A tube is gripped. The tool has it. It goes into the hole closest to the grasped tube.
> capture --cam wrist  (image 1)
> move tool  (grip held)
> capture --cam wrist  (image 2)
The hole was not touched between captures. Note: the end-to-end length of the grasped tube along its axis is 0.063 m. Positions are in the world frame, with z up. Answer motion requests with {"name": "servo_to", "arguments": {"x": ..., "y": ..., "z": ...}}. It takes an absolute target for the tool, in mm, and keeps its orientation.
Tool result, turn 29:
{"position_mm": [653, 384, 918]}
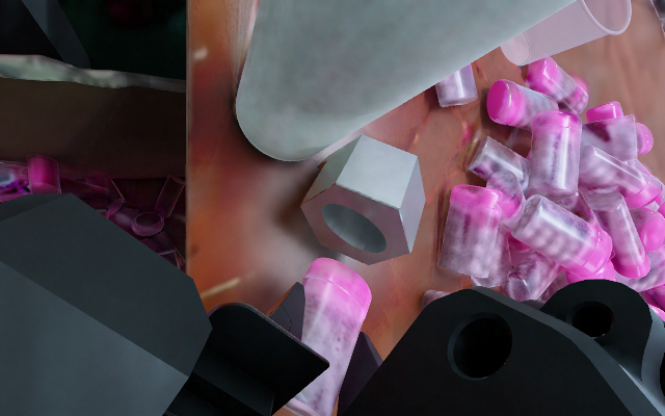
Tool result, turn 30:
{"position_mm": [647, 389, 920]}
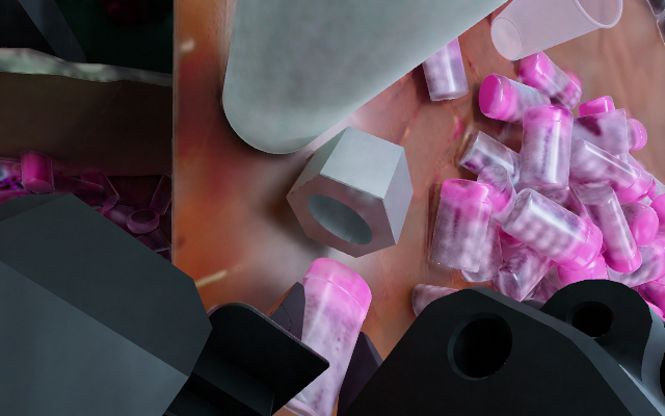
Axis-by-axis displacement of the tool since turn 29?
[-6, 5, 2]
